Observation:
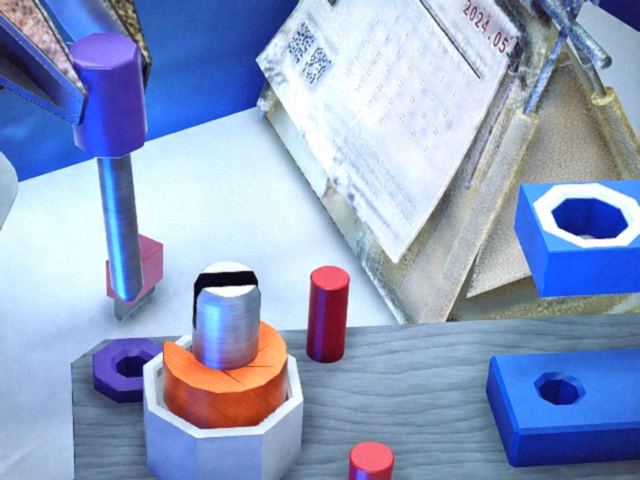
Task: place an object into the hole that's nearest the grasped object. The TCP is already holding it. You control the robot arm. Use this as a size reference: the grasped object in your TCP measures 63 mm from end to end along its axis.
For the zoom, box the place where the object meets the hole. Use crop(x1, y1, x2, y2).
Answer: crop(0, 170, 290, 460)
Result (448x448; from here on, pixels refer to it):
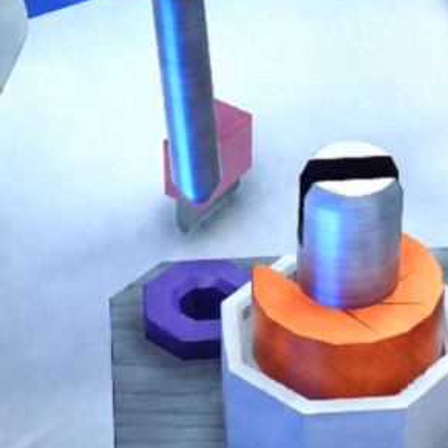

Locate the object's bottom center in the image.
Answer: (199, 195)

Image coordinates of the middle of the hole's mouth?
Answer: (205, 298)

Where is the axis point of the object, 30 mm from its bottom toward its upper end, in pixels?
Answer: (180, 24)

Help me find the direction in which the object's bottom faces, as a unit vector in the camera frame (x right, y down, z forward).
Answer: [0.02, 0.79, 0.61]

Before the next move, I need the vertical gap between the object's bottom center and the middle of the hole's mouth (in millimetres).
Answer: 21 mm

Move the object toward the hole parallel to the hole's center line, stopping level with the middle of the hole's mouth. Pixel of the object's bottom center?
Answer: (201, 308)

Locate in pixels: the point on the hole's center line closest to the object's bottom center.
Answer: (202, 185)

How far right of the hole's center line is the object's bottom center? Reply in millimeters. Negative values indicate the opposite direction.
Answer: -1

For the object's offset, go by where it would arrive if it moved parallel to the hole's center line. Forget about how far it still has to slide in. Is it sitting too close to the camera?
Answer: Yes

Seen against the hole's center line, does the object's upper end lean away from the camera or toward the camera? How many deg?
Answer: toward, 1 degree
